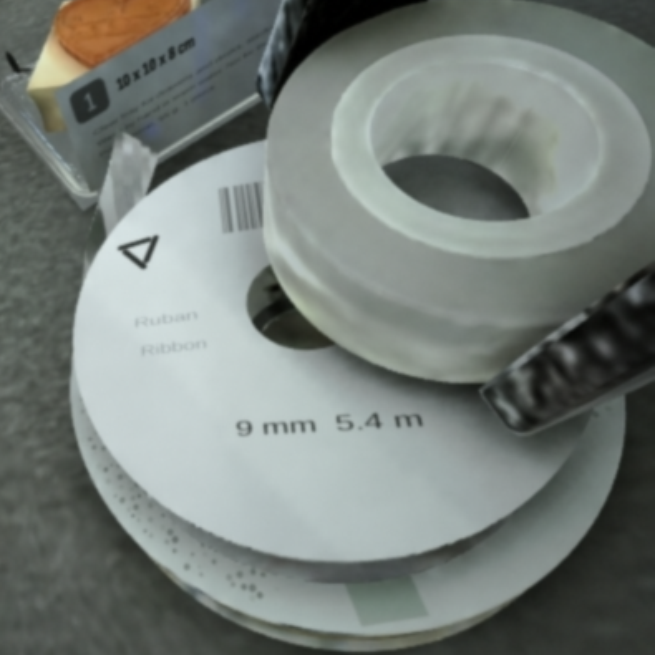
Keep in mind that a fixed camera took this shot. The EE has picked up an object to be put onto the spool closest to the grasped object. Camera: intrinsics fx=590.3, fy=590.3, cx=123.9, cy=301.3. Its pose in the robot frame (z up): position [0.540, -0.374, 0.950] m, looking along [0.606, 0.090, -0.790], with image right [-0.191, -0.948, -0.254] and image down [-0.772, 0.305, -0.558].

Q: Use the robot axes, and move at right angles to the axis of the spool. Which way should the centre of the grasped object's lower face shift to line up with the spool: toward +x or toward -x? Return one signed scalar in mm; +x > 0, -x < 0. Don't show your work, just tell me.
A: -3
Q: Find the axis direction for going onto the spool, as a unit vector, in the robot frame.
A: [0.00, 0.00, -1.00]
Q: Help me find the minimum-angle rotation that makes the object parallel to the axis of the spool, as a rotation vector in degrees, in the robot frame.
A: [-2, 9, 0]
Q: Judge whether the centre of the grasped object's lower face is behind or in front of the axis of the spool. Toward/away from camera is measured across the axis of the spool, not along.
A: behind
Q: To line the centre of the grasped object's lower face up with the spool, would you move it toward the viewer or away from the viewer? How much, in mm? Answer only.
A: 13 mm toward
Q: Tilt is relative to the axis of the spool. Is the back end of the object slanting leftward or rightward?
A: It slants rightward.
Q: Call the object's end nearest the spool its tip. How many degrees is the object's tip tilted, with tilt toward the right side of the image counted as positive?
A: -6°
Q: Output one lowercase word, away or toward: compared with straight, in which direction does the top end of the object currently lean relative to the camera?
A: toward
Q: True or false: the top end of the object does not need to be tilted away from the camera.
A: False
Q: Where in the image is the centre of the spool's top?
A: (304,299)
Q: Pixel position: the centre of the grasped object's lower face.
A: (432,216)
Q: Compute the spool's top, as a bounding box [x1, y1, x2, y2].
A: [73, 132, 604, 561]
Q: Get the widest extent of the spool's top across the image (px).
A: 532
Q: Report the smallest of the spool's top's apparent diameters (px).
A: 426
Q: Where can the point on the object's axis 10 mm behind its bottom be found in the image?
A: (451,176)
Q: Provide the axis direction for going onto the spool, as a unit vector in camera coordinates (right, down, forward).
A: [0.25, 0.56, 0.79]
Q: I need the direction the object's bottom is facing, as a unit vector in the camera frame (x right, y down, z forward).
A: [0.18, 0.45, 0.88]
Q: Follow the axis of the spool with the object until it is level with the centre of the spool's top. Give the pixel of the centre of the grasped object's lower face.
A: (425,248)
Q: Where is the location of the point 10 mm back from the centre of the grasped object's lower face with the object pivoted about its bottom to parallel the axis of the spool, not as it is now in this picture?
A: (443,170)
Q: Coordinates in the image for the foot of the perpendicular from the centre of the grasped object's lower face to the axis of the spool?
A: (304,271)
